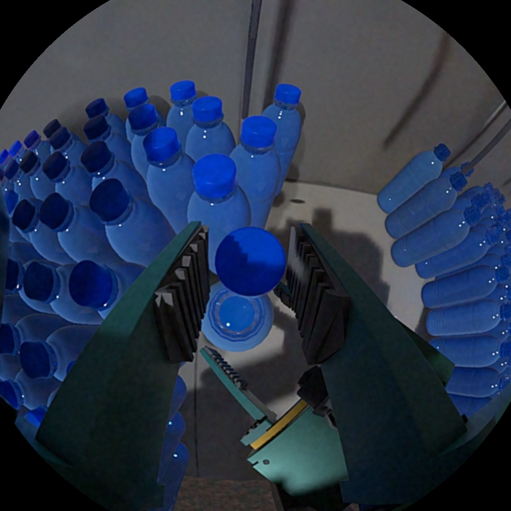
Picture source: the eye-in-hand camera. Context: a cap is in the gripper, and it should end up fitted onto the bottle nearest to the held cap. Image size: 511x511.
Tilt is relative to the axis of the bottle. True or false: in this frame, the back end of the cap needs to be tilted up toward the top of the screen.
True
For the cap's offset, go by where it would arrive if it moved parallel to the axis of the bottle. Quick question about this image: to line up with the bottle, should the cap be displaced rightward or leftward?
It should be displaced leftward.
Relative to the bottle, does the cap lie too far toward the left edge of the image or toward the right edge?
It lies too far toward the right edge.
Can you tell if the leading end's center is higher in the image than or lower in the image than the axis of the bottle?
higher
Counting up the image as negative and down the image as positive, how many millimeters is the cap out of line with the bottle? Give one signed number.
-20.5 mm
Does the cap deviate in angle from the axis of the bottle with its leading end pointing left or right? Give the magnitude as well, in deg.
4 deg right
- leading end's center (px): [250, 265]
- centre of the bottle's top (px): [237, 312]
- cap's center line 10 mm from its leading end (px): [250, 261]
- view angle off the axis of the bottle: 2 deg
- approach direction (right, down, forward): [-0.10, 0.30, 0.95]
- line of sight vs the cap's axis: 11 deg
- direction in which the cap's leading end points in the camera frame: [-0.03, 0.23, 0.97]
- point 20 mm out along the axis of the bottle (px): [237, 310]
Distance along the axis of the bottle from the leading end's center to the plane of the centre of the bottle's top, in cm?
Hard to tell from nearly end-on: roughly 0.20 to 1.30 cm. A look from the side would help.
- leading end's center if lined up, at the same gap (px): [237, 311]
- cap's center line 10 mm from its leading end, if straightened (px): [252, 259]
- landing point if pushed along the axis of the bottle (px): [249, 269]
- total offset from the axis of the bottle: 2.12 cm
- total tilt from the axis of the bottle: 6 deg
